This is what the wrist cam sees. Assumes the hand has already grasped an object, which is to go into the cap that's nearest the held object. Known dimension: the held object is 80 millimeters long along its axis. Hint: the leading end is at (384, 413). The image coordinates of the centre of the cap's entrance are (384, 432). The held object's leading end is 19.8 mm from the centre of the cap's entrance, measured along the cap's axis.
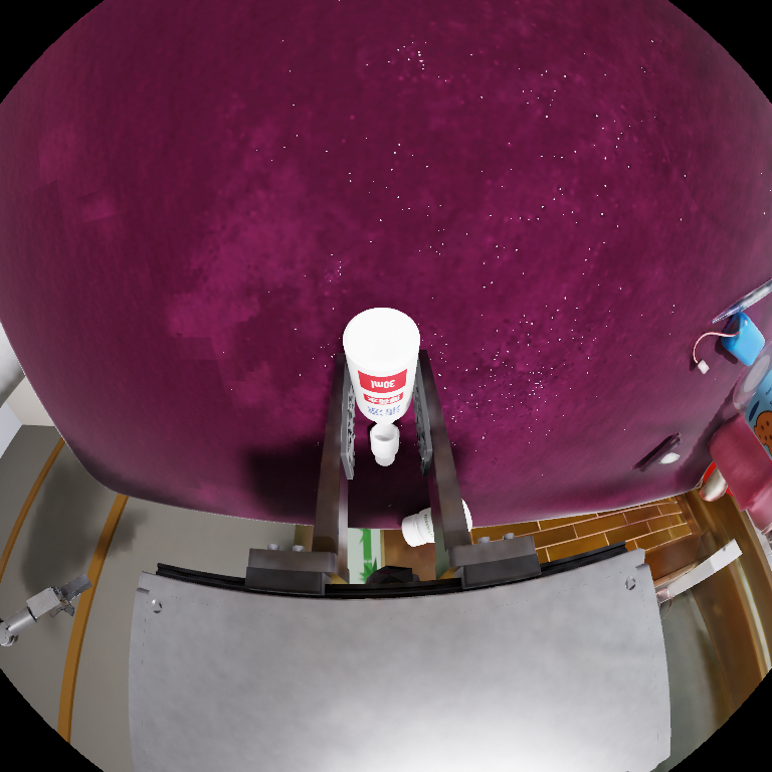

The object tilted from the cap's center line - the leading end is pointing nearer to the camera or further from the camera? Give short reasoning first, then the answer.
If it were straight, the object would be seen about 45° from end-on
It's seen about 21° from end-on
Its back end leans 45 - 21 = 24° nearer to the camera, so its leading end points further from the camera
=> further

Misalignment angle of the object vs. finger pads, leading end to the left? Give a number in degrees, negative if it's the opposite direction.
0

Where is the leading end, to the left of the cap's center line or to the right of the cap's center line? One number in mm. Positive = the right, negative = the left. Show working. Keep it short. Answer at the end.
Leading end at (384, 413), cap at (384, 432)
Gap along the axis ≈ 19.8 mm
Pushed straight in, it lands at (384, 436)
Its miss has a component of 0.2 px to the left
Scale that way ≈ 1.6 px/mm
Offset = 0.2 / 1.6 = 0.1 mm
=> -0.1

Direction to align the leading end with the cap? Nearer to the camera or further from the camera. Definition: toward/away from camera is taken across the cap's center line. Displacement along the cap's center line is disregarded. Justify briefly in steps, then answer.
Leading end at (384, 413), cap at (384, 432)
Gap along the axis ≈ 19.8 mm
Pushed straight in, it lands at (384, 436)
Its miss has a component of 4.1 px nearer to the camera
Scale that way ≈ 1.2 px/mm
Offset = 4.1 / 1.2 = 3.4 mm
=> further
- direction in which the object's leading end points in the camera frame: [0.01, 0.44, 0.90]
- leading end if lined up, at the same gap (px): (384, 409)
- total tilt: 24°
